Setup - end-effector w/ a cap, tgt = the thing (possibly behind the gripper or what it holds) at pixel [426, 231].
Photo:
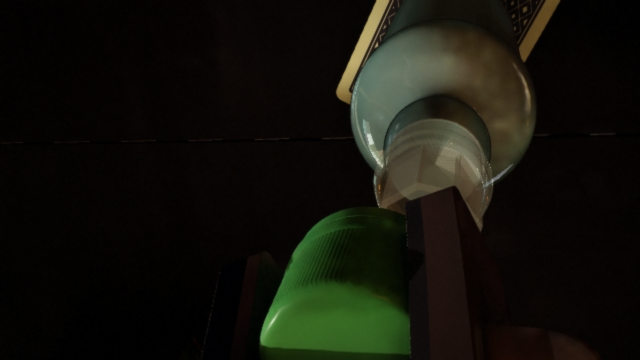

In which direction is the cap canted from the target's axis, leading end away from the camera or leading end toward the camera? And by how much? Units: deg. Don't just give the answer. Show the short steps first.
If it were straight, the cap would be seen about 33° from end-on
It's seen about 32° from end-on
Its rear end leans 33 - 32 = 1° toward the camera, so its leading end points away from the camera
=> away, 1°
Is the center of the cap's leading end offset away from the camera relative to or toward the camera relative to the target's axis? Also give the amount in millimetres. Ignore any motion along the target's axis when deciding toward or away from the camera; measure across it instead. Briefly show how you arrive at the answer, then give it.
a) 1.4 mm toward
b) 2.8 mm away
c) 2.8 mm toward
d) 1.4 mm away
Leading end at (371, 276), target at (426, 231)
Gap along the axis ≈ 22.9 mm
Pushed straight on, it lands at (387, 211)
Its miss has a component of 13.0 px toward the camera
Scale that way ≈ 4.71 px/mm
Offset = 13.0 / 4.71 = 2.8 mm
=> c
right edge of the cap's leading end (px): (450, 292)
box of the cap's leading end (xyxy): [295, 205, 451, 341]
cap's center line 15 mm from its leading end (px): (358, 332)
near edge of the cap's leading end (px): (383, 207)
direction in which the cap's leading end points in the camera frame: [0.19, -0.40, 0.90]
